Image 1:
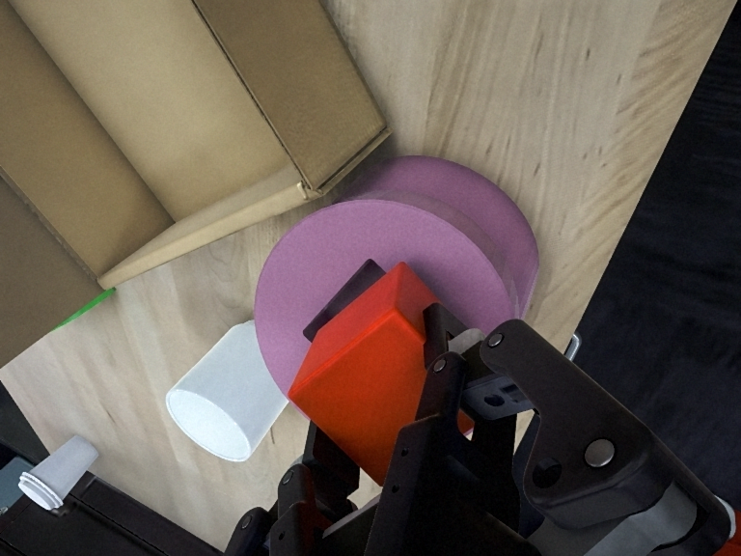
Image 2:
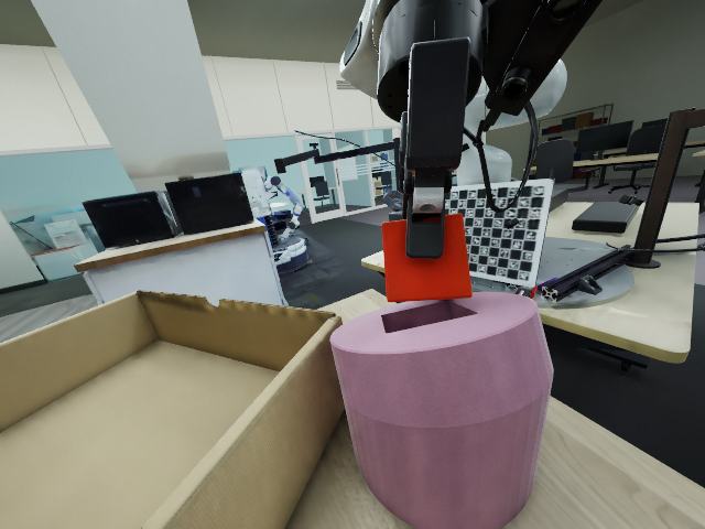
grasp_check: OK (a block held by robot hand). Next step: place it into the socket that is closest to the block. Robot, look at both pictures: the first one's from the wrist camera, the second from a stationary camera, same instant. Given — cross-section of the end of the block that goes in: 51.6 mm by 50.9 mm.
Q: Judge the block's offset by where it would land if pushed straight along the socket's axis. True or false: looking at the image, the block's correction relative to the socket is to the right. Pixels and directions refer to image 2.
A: False

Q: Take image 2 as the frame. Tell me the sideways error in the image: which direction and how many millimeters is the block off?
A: Right, 5 mm

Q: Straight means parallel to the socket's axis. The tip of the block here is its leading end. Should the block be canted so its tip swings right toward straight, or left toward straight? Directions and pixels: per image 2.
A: Right

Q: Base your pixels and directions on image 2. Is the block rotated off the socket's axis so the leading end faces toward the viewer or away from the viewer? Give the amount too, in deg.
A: Toward, 7 deg

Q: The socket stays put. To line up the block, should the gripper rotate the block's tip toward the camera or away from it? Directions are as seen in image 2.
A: Rotate the tip 7° away from the camera.

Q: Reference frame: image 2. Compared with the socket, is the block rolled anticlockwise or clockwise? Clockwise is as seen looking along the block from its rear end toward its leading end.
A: Clockwise

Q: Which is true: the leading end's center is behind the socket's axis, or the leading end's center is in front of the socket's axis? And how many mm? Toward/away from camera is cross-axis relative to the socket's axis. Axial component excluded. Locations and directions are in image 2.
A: Behind, 12 mm

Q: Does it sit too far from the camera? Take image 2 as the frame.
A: Yes.
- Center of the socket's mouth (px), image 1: (375, 336)
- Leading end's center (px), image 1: (397, 337)
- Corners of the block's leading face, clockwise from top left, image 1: (316, 331), (402, 258), (481, 344), (392, 408)
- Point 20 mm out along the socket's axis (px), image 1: (361, 354)
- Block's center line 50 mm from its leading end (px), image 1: (388, 400)
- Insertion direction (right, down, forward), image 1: [0.29, -0.29, 0.91]
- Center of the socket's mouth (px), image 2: (421, 314)
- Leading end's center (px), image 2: (425, 298)
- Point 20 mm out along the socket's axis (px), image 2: (414, 285)
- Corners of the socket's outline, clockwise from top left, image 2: (381, 315), (448, 300), (479, 313), (385, 333)
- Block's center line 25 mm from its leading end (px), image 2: (421, 264)
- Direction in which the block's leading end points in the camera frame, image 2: [0.07, 0.99, -0.12]
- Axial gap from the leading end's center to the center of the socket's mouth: 8 mm
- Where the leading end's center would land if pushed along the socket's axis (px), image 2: (427, 309)
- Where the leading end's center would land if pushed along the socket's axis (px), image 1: (401, 331)

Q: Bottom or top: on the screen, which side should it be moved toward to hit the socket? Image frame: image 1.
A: bottom

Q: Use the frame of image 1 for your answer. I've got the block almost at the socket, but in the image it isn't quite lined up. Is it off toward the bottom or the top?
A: top

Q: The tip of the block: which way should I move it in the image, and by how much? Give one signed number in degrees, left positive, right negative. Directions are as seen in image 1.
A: -11°

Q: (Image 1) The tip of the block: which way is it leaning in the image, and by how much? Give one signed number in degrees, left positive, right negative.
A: 11°
